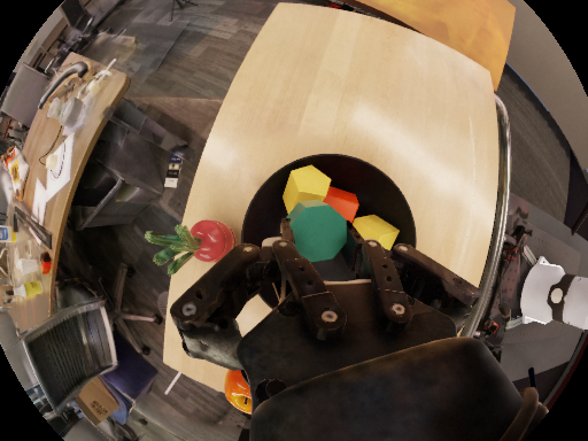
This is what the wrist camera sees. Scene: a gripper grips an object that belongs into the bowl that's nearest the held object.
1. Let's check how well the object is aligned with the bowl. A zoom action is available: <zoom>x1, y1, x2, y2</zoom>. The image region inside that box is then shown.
<zoom>160, 70, 470, 380</zoom>
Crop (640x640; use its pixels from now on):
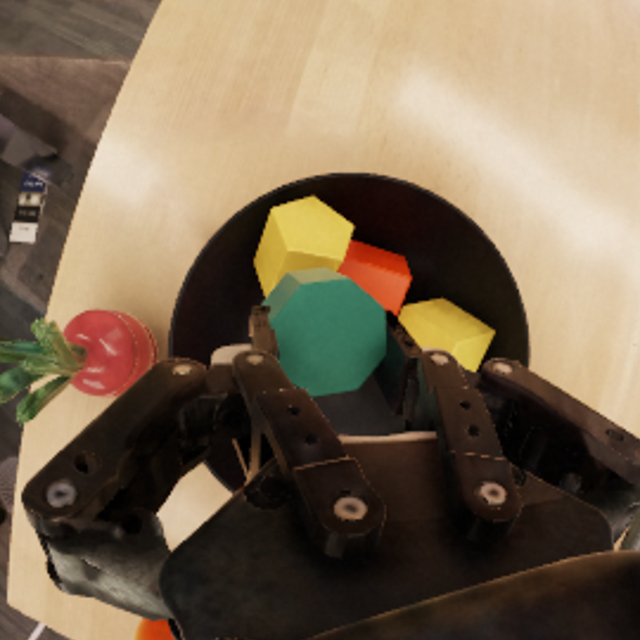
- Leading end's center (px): (310, 316)
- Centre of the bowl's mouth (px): (355, 359)
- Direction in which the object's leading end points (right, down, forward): [-0.11, -0.18, 0.98]
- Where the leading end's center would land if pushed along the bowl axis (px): (310, 317)
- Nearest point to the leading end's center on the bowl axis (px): (360, 363)

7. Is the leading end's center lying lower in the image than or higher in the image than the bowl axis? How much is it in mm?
Higher, 18.7 mm

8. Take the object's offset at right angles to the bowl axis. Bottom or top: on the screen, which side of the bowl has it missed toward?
top

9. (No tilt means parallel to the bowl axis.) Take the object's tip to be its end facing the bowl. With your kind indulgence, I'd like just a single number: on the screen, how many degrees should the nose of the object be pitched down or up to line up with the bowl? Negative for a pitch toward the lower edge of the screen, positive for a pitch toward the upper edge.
-12.1°
